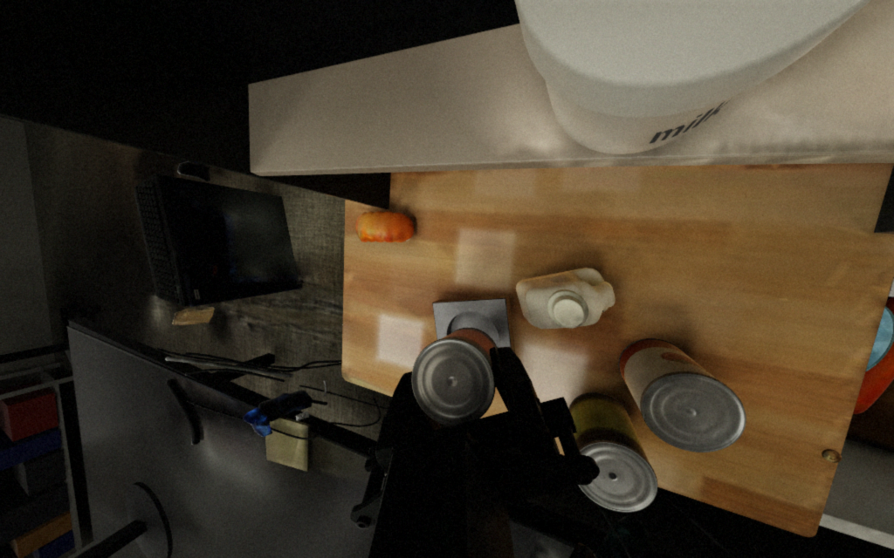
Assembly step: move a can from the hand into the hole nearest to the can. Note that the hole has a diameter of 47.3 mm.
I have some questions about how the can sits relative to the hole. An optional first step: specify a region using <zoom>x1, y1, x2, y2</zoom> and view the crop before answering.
<zoom>370, 270, 560, 460</zoom>
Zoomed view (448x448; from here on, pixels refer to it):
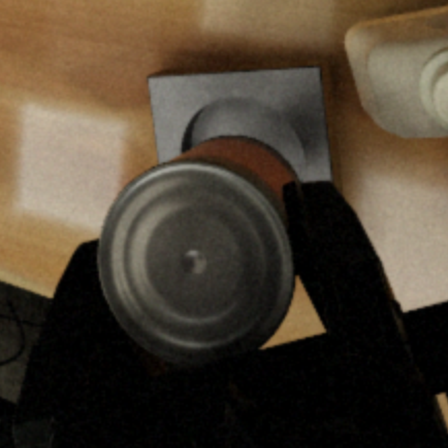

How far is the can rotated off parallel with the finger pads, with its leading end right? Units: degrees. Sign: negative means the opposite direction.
-1

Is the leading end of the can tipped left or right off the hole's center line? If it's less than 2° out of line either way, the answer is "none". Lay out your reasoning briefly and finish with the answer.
Leading end at (234, 205)
50 mm back along its center line: (202, 249)
If it were straight, that would be at (170, 284)
The difference has a component of 30.3 px right
At about 4.08 px/mm, that's 30.3 / 4.08 = 7.4 mm
Its rear end leans asin(7.4 / 50) = 9° that way, so its leading end points left
Final answer: left

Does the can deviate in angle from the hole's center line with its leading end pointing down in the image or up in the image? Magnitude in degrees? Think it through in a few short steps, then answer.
Leading end at (234, 205)
50 mm back along its center line: (202, 249)
If it were straight, that would be at (170, 284)
The difference has a component of 38.6 px up in the image
At about 4.08 px/mm, that's 38.6 / 4.08 = 9.5 mm
Its rear end leans asin(9.5 / 50) = 11° that way, so its leading end points down in the image
Final answer: 11° down

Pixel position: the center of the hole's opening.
(240, 160)

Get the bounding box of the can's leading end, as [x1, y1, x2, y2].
[166, 134, 306, 278]

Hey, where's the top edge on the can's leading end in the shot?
(237, 134)

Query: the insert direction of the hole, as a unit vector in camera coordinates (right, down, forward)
[0.38, -0.10, 0.92]

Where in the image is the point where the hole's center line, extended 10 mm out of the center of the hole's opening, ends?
(232, 169)

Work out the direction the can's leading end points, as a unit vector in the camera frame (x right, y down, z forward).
[0.23, 0.09, 0.97]

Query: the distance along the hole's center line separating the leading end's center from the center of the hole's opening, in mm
36.3

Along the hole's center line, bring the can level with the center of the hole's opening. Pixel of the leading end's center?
(264, 168)

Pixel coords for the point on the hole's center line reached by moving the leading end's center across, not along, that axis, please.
(206, 195)
